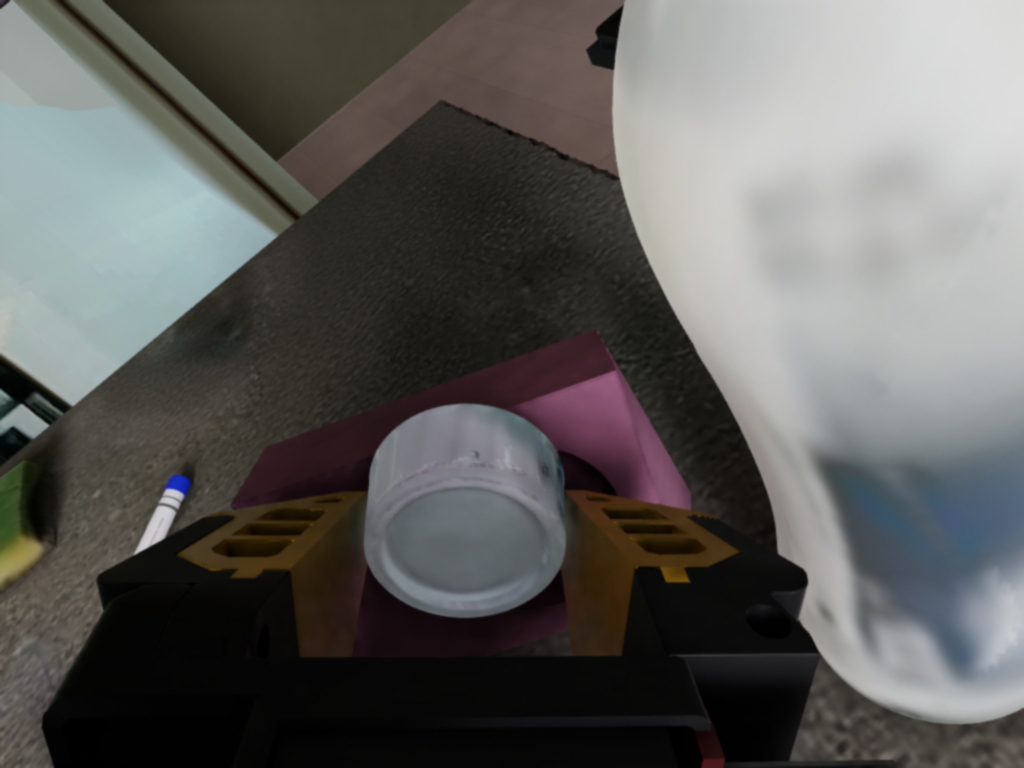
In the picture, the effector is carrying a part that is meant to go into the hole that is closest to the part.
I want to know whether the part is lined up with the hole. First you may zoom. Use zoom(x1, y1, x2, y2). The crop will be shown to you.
zoom(170, 110, 790, 730)
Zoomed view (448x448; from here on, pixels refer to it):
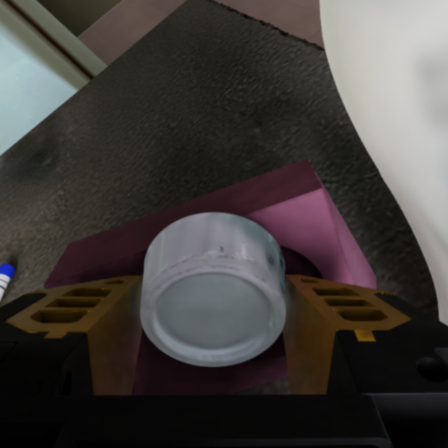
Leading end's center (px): [214, 269]
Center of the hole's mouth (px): [258, 305]
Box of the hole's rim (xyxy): [188, 243, 328, 360]
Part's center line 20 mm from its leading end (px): [213, 313]
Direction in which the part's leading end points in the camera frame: [-0.03, -0.53, 0.85]
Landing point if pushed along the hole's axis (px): [215, 259]
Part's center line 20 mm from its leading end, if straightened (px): [213, 304]

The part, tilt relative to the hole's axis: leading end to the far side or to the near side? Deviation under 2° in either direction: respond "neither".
Near side

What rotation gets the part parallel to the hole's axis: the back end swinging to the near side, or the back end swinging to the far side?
Near side

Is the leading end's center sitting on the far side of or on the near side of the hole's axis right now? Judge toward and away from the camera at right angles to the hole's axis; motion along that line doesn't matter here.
Near side

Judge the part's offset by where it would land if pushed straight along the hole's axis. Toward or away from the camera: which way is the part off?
Toward the camera

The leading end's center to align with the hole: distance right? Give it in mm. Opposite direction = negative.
14.5

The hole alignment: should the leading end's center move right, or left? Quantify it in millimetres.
Right, 14.5 mm
